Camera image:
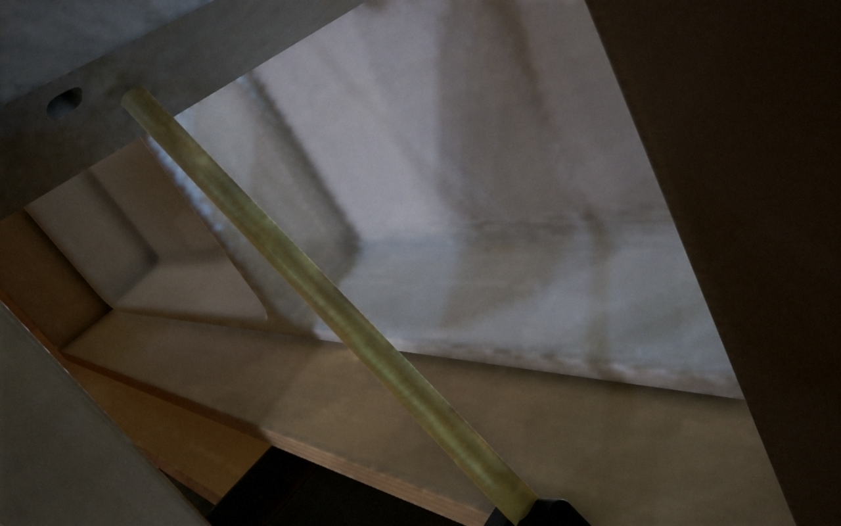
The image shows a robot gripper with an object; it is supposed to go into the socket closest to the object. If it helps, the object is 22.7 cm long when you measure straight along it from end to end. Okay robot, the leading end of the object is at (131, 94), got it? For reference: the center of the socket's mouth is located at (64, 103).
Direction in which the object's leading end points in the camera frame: [-0.67, -0.73, -0.12]
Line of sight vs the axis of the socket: 64°
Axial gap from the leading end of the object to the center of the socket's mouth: 0.0017 m
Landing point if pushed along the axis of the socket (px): (124, 86)
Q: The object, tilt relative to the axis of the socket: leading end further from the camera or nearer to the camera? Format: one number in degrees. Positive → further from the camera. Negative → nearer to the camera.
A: -5
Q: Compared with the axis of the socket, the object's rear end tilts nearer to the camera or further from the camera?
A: Further
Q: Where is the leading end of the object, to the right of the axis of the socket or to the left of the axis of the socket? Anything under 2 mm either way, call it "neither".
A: Right
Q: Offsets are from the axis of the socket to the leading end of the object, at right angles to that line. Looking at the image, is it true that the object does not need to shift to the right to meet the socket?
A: Yes
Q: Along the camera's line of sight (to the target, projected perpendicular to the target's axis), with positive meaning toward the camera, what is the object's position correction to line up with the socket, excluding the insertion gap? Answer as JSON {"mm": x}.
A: {"mm": 7.7}
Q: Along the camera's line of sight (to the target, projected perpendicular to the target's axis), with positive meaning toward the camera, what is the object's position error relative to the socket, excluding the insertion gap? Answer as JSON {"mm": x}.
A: {"mm": -7.7}
